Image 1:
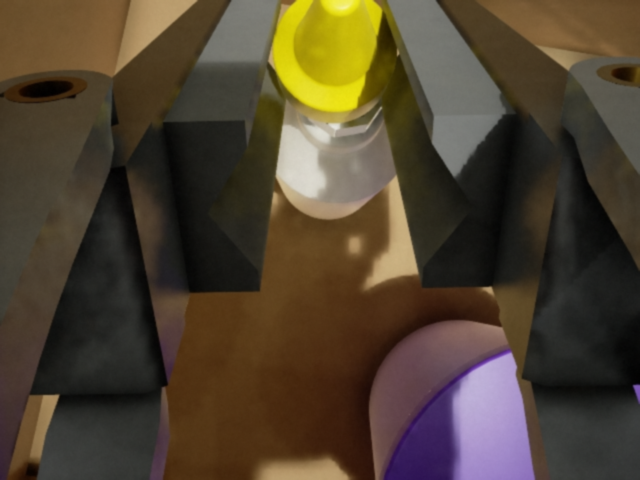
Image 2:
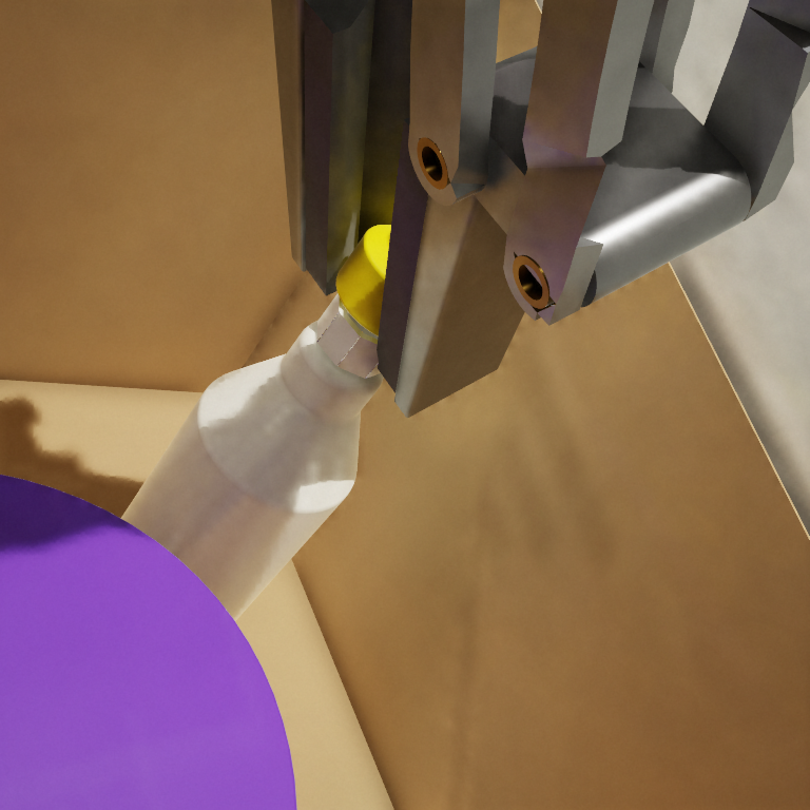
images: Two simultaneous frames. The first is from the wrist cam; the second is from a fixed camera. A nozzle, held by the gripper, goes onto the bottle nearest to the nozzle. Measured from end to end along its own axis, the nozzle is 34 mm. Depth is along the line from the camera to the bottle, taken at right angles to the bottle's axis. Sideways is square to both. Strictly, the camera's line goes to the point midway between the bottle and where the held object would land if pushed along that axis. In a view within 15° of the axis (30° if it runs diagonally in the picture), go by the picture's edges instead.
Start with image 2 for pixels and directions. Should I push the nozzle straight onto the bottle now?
Not yet. Move the nozzle 3.9 mm toward the viewer. Then guide it straight on.
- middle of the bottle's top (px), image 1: (344, 86)
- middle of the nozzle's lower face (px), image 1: (333, 67)
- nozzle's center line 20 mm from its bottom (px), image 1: (336, 30)
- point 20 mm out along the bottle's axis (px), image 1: (351, 53)
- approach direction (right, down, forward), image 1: [-0.01, 0.01, 1.00]
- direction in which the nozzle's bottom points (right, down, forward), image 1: [-0.01, 0.01, 1.00]
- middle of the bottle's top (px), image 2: (373, 316)
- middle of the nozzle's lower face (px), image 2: (381, 305)
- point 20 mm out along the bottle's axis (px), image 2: (433, 237)
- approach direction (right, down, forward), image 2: [-0.53, 0.62, 0.58]
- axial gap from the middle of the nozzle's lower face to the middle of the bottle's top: 0.5 mm
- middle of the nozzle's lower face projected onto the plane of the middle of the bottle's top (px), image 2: (380, 307)
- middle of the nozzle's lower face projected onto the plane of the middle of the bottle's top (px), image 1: (333, 68)
